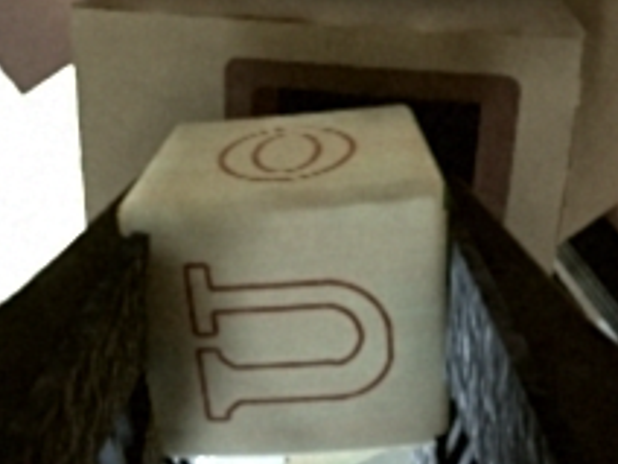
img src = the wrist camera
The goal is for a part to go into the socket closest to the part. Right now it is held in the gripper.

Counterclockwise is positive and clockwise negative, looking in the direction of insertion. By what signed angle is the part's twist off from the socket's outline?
+8°
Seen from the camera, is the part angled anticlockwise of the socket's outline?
Yes
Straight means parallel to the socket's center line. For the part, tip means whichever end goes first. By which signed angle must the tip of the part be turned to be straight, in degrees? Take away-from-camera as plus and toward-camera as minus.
-8°
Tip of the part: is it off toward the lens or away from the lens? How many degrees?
Away from the lens, 8°
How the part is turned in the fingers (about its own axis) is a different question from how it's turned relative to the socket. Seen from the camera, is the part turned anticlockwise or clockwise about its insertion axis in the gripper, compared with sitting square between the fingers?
Anticlockwise
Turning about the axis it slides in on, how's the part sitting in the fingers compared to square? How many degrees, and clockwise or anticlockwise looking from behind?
8 degrees anticlockwise
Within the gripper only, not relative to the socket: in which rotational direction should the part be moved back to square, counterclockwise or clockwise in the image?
Clockwise
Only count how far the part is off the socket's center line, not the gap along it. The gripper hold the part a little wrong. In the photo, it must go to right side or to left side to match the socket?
Right side
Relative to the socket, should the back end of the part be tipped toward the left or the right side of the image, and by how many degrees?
Toward the left side, 7 degrees
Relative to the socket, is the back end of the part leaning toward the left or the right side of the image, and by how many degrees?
Toward the right side, 7 degrees
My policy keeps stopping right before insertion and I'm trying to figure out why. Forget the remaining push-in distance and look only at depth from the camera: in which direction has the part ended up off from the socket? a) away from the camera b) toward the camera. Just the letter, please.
a
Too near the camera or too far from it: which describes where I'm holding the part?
Too far from it.
